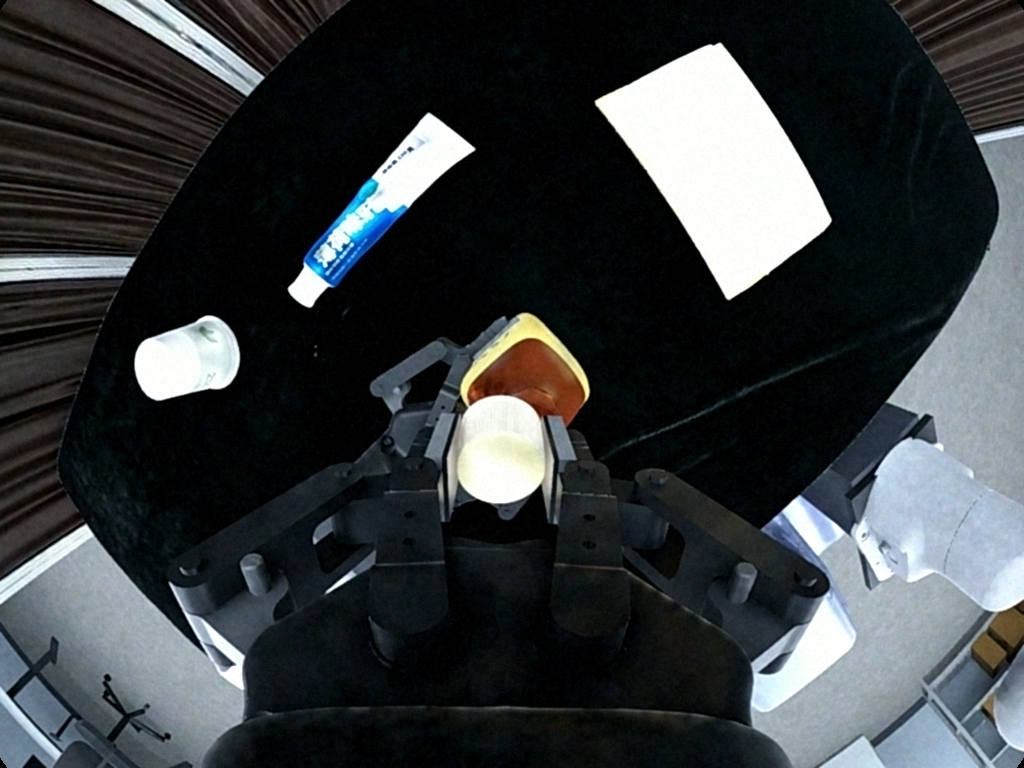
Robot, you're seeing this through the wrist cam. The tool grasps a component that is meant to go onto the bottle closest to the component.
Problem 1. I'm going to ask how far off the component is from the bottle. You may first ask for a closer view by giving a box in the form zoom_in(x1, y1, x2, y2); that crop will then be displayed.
zoom_in(390, 280, 590, 480)
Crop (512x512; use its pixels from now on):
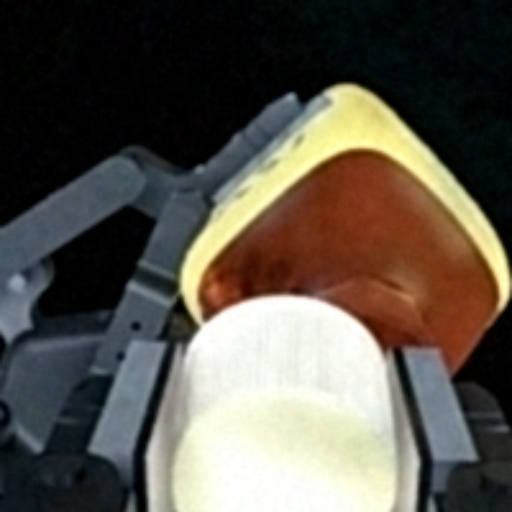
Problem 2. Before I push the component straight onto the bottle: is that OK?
Not yet. Tilt the component's back end 13° to the near side, pivoting on its leading end. Shift the component 12.1 mm right and 3.5 mm to the far side. Then guide it straight on.
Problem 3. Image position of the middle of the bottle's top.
(366, 382)
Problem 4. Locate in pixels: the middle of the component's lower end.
(286, 386)
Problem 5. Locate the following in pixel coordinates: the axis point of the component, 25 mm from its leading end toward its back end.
(284, 488)
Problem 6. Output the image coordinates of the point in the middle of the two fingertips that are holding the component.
(282, 428)
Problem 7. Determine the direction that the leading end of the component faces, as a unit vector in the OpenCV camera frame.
[-0.01, -0.43, 0.90]
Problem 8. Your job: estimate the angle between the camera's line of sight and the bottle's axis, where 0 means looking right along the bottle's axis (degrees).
18°
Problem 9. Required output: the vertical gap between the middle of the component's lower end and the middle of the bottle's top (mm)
11.4 mm
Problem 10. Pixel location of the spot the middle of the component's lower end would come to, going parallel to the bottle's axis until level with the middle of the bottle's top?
(288, 363)
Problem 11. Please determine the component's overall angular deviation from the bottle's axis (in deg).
13°
